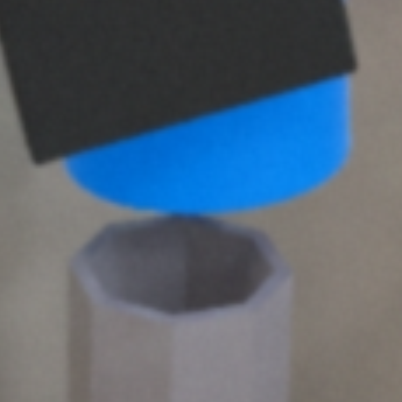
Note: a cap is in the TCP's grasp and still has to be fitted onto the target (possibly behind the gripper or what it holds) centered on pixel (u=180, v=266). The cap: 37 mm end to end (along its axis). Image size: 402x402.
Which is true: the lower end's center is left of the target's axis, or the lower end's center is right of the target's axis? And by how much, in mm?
2.0 mm right

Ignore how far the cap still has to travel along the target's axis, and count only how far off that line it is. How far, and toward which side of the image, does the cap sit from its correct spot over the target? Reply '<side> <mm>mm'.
right 2.0mm

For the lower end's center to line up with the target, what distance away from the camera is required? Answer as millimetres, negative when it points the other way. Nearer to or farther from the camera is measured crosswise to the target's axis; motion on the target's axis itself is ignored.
-2.4

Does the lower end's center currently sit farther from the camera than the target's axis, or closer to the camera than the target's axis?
farther

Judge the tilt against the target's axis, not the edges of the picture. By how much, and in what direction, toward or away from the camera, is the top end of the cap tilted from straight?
3° away from the camera

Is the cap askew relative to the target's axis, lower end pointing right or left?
right

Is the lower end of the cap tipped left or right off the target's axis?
right
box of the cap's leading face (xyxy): [64, 94, 349, 215]
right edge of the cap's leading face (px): (350, 146)
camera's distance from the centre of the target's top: 26.6 cm
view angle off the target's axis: 60°
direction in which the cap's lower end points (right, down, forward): [0.04, 0.91, 0.42]
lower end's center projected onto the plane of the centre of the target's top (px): (204, 252)
